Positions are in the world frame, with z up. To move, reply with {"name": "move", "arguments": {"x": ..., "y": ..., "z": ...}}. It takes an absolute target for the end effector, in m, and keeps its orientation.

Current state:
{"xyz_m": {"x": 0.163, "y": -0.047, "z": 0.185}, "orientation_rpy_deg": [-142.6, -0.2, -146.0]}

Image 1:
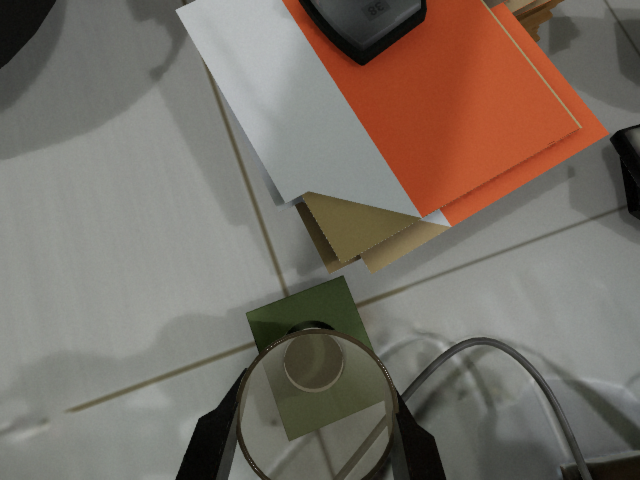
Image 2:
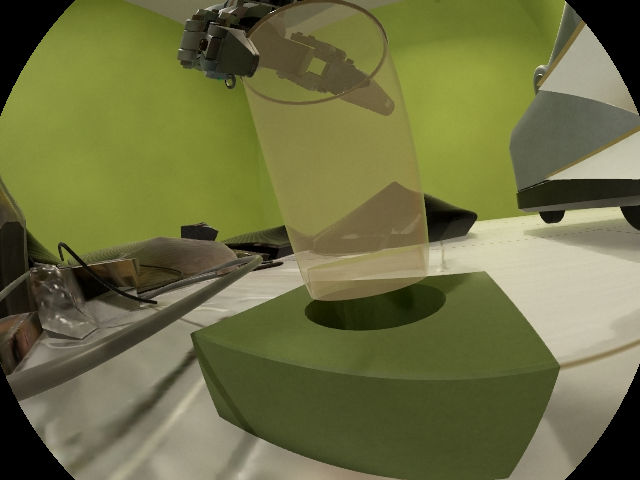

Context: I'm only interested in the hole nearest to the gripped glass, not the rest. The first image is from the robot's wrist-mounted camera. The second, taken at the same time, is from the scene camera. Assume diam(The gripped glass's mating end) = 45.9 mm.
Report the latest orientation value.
[-142.6, -0.2, -146.0]
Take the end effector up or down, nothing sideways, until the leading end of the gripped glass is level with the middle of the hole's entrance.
{"name": "move", "arguments": {"x": 0.163, "y": -0.047, "z": 0.179}}
